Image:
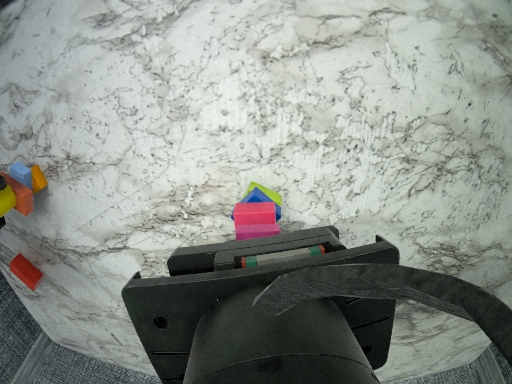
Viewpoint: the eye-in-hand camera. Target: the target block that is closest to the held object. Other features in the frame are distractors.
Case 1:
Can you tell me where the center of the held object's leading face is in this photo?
(257, 243)
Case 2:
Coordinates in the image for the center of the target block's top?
(255, 229)
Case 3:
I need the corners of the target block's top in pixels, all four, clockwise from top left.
(232, 212), (274, 211), (276, 244), (237, 244)
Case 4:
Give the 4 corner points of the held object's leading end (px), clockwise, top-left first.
(235, 224), (278, 223), (277, 261), (237, 262)
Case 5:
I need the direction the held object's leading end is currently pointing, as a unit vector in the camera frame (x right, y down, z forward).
[-0.05, -0.23, 0.97]
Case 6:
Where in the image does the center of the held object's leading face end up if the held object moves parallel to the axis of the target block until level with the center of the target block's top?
(258, 233)
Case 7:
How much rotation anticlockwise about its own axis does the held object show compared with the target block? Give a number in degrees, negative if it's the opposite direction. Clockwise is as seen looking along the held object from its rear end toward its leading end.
-3
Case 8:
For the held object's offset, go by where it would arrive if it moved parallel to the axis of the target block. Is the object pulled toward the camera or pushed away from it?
pushed
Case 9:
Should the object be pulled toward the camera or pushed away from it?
pulled
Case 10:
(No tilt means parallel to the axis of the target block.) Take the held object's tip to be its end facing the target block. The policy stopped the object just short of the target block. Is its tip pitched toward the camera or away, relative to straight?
Its tip is pitched away from the camera.
